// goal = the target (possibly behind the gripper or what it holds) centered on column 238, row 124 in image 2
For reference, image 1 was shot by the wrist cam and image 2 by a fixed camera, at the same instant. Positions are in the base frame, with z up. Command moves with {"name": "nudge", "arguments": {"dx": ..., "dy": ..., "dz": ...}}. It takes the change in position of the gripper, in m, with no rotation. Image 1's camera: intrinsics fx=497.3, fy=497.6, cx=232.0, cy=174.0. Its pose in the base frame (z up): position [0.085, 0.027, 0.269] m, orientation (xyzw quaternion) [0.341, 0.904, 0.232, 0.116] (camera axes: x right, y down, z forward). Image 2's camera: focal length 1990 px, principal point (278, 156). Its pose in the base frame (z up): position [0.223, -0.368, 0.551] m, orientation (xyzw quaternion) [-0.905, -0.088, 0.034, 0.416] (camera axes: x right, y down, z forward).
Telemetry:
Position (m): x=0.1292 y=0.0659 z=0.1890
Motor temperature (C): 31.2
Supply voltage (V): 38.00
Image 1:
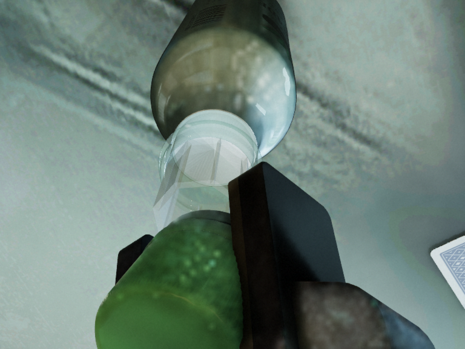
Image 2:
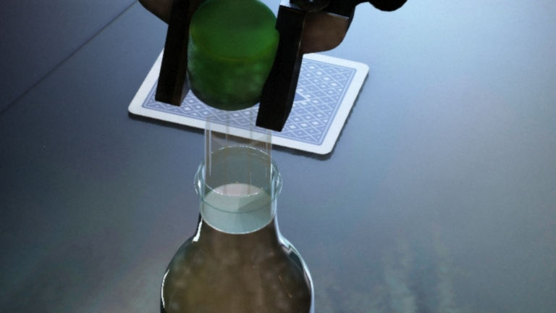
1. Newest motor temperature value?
31.2 C
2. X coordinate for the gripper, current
0.1292 m
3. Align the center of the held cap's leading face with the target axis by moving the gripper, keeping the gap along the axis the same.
{"name": "nudge", "arguments": {"dx": 0.0034, "dy": -0.0035, "dz": 0.0000}}
